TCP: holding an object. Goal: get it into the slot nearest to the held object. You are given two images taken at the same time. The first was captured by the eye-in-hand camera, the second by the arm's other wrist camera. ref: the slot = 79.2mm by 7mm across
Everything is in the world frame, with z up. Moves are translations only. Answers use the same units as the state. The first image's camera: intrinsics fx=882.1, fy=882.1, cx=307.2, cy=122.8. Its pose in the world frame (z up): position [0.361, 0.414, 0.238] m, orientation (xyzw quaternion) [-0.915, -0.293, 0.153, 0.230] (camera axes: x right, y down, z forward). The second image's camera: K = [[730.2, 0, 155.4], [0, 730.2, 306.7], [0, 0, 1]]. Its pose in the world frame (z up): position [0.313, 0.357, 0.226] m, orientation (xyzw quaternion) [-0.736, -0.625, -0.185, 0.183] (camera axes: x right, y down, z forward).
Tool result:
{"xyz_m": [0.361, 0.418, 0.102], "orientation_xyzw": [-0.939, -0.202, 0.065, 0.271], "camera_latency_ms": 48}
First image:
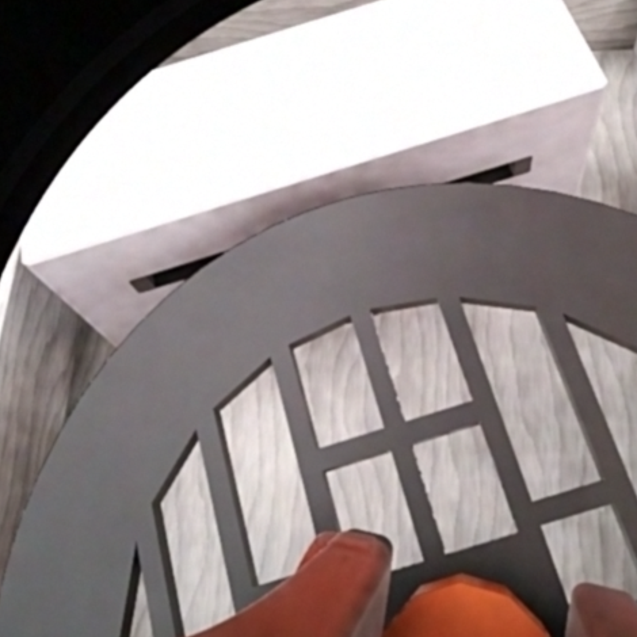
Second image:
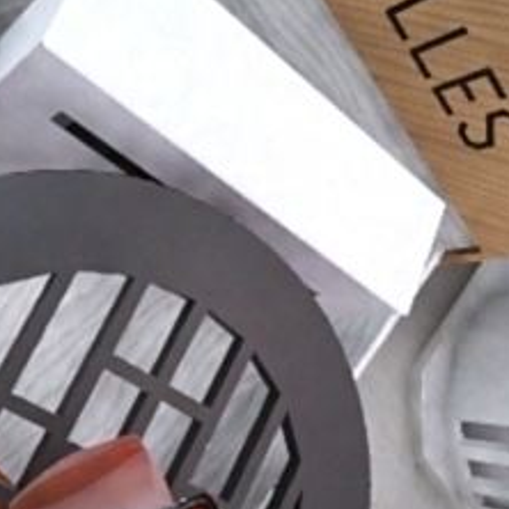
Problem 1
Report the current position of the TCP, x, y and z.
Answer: [0.361, 0.418, 0.102]
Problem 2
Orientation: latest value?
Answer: [-0.939, -0.202, 0.065, 0.271]
